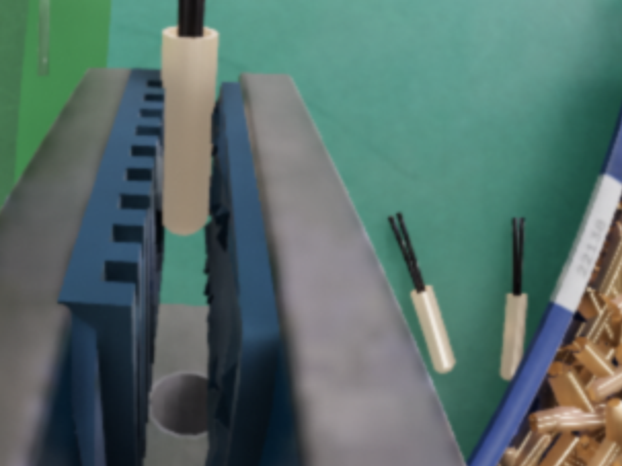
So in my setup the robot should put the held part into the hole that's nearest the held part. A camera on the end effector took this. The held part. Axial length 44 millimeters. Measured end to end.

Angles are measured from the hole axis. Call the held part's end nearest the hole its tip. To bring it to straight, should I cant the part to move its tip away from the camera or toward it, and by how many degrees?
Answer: Tip away from the camera, 6.4°

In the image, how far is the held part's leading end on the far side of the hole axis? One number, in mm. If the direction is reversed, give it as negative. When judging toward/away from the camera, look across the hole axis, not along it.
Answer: 2.2

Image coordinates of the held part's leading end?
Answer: [183, 226]

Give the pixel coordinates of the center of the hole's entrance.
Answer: [188, 403]

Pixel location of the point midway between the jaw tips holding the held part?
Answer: [185, 168]

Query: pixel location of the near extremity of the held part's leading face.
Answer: [181, 239]

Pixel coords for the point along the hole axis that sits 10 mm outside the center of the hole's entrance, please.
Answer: [192, 360]

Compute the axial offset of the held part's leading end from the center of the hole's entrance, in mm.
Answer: 31.2 mm

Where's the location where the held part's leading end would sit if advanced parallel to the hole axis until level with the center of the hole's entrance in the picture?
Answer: [173, 390]

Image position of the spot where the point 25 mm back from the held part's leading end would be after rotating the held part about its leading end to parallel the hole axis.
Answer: [194, 21]
